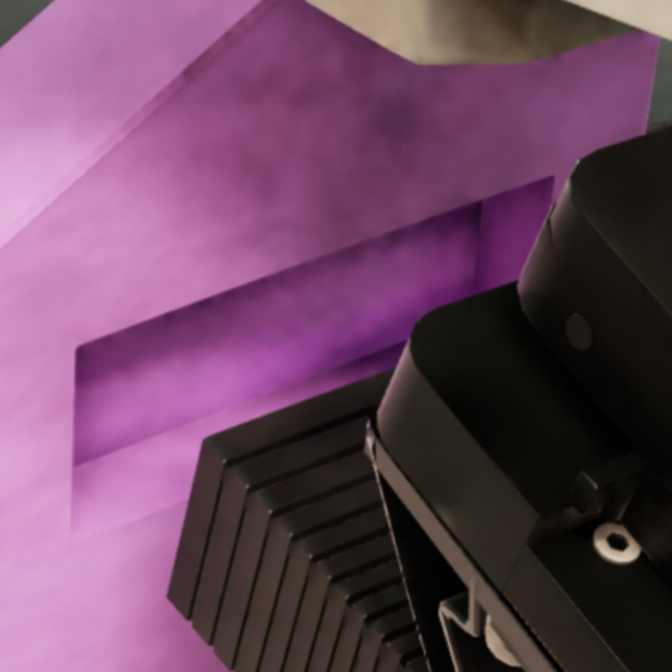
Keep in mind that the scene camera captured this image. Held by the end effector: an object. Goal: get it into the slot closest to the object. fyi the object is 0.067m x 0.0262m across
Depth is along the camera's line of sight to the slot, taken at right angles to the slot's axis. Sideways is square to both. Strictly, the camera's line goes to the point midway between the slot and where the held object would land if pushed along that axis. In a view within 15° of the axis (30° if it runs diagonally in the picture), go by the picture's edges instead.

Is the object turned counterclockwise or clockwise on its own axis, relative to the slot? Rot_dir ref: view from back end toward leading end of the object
Clockwise

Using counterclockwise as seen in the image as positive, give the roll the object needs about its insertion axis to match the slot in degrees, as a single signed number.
2.4

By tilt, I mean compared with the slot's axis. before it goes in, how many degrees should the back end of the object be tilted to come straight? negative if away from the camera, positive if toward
+6.7°

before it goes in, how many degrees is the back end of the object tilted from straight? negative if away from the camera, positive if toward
-6.7°

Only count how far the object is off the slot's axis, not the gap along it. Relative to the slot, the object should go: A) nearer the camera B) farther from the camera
A

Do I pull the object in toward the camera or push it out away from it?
Pull it in toward the camera, 3 mm.

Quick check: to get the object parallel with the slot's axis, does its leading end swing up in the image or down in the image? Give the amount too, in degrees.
5.3° down

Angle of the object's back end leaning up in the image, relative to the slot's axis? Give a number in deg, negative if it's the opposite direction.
-5.3

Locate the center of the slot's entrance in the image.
(318, 354)

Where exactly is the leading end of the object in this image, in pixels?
(417, 430)

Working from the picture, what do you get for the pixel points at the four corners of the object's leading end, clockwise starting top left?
(203, 434), (657, 270), (603, 426), (166, 597)

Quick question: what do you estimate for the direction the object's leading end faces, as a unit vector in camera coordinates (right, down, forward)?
[-0.57, -0.62, 0.54]

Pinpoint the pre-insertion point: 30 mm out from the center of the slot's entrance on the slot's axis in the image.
(477, 487)

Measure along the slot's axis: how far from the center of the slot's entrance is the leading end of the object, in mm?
16 mm

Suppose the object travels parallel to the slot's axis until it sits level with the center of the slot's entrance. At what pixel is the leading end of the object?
(333, 359)
